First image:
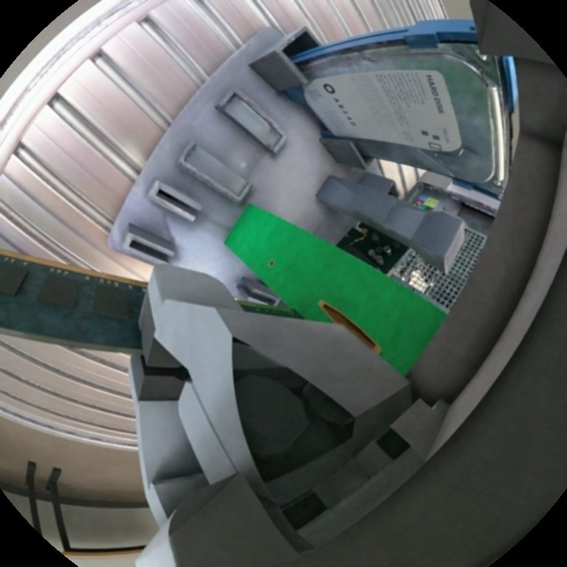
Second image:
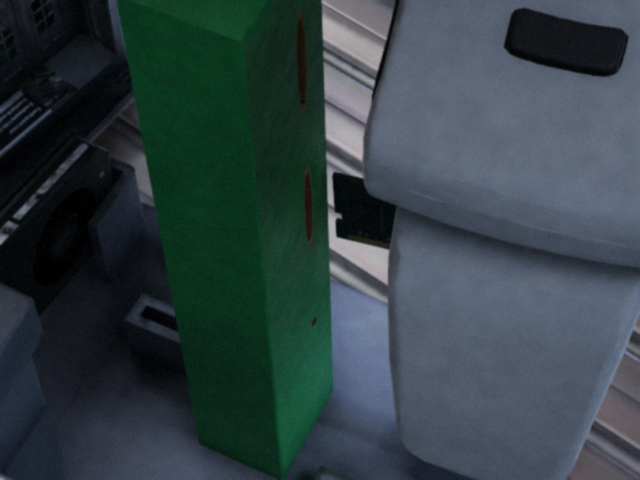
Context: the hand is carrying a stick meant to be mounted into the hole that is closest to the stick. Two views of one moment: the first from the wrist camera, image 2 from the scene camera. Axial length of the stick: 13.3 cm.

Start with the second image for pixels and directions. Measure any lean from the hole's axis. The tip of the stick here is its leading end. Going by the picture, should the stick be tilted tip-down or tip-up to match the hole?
tip-up

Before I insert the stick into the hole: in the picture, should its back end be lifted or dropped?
Dropped

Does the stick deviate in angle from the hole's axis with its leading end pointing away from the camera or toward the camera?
Toward

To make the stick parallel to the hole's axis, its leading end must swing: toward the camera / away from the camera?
Away

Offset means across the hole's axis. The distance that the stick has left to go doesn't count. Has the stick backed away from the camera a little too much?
Yes

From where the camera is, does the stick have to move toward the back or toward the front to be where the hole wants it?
front
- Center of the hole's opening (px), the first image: [347, 324]
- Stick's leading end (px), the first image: [314, 328]
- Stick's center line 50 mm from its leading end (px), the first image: [217, 320]
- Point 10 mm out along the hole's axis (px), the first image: [336, 320]
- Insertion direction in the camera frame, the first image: [0.63, 0.31, 0.71]
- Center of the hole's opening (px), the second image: [308, 207]
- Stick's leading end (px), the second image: [334, 205]
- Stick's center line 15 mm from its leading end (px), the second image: [384, 217]
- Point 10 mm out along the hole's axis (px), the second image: [340, 220]
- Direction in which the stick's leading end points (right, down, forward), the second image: [-0.95, -0.24, 0.22]
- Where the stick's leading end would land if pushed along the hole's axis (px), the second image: [325, 201]
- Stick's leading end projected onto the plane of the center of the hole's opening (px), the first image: [317, 330]
